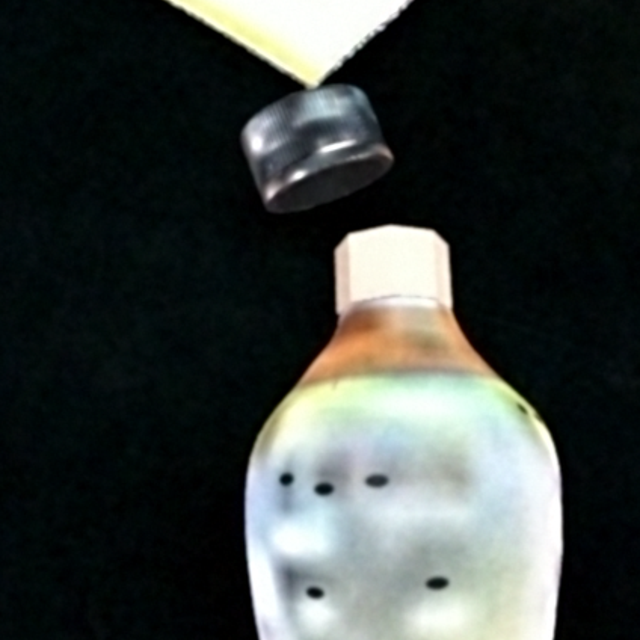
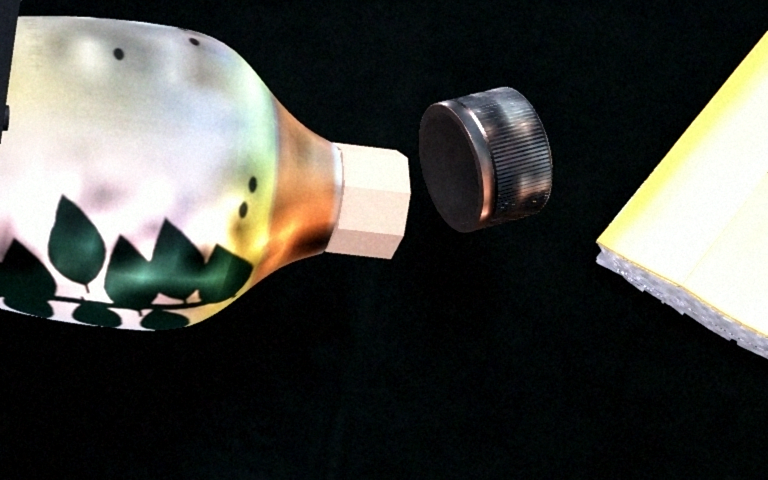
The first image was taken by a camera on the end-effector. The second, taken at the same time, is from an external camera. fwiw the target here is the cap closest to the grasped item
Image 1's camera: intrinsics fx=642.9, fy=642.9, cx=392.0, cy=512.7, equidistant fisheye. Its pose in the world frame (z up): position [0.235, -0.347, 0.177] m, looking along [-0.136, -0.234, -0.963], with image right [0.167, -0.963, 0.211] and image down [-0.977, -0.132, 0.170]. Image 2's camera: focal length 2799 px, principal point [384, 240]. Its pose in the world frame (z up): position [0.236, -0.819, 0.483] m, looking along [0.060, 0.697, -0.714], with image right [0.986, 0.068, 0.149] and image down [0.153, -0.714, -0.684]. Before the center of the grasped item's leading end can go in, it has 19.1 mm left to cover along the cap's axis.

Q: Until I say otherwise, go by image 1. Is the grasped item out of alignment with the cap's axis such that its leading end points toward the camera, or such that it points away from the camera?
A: away
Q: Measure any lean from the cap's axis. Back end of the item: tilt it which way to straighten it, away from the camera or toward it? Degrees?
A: Away from the camera, 13°
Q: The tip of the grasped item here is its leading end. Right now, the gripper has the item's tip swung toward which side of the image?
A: Right
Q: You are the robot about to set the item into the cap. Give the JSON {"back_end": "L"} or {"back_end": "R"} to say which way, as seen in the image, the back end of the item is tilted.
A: {"back_end": "L"}
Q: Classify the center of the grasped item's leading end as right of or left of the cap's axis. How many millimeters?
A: 8 mm right
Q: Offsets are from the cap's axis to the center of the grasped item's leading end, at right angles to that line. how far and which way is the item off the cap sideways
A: 8 mm right
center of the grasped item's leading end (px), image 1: [391, 246]
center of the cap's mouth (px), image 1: [329, 184]
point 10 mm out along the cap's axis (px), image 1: [344, 222]
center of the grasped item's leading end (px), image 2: [394, 204]
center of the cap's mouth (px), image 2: [451, 168]
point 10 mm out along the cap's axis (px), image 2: [413, 178]
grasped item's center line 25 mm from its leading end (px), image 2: [287, 193]
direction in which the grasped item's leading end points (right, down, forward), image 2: [0.96, 0.10, 0.27]
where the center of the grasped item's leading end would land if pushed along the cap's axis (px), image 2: [467, 184]
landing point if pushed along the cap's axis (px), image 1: [361, 172]
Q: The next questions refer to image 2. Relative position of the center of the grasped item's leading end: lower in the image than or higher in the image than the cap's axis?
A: lower
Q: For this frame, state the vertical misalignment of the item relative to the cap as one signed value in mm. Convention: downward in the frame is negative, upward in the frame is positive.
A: -5 mm
